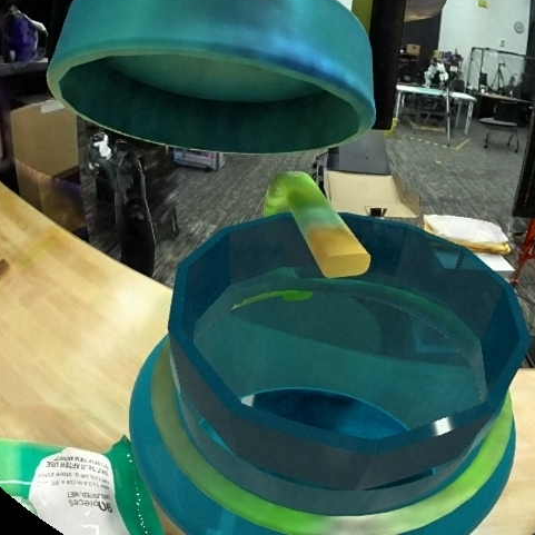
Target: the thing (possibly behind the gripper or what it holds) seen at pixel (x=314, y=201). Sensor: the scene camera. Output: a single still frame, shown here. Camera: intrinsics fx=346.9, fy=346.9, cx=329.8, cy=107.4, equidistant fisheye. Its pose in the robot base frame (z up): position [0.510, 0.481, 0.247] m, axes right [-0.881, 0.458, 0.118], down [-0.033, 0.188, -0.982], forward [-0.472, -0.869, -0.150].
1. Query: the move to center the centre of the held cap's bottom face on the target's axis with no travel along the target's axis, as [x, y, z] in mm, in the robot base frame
[-23.8, 6.2, 0.0]

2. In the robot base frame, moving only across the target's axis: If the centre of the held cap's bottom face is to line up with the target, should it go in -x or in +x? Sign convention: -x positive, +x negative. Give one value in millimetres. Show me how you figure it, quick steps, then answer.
Move right ≈ 24.6 mm, along [-0.95, 0.31, 0.00]
Move away from the camera ≈ 1.5 mm, along [-0.31, -0.95, 0.00]
x: 24.6 × -0.95 + 1.5 × -0.31 = -23.8 mm
Answer: 23.8

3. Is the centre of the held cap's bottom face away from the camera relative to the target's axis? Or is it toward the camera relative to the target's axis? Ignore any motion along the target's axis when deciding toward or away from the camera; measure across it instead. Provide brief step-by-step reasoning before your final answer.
Leading end at (207, 124), target at (314, 201)
Gap along the axis ≈ 16.3 mm
Pushed straight on, it lands at (206, 196)
Its miss has a component of 2.8 px toward the camera
Scale that way ≈ 1.85 px/mm
Offset = 2.8 / 1.85 = 1.5 mm
Answer: Toward

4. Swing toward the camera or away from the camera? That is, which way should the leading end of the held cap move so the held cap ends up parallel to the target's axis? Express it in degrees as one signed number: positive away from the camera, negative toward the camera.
27

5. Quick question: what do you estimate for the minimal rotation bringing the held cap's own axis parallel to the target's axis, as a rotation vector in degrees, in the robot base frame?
[-26, 7, 0]

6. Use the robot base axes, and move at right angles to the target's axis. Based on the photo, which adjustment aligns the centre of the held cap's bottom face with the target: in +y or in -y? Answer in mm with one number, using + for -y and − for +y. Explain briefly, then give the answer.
Move right ≈ 24.6 mm, along [-0.95, 0.31, 0.00]
Move away from the camera ≈ 1.5 mm, along [-0.31, -0.95, 0.00]
y: 24.6 × 0.31 + 1.5 × -0.95 = 6.2 mm
Answer: -6.2

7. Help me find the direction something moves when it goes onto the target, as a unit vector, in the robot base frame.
[0.00, 0.00, -1.00]
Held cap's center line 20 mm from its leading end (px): (219, 40)
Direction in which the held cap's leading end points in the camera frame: [-0.01, 0.95, -0.31]
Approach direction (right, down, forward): [-0.12, 0.98, 0.15]
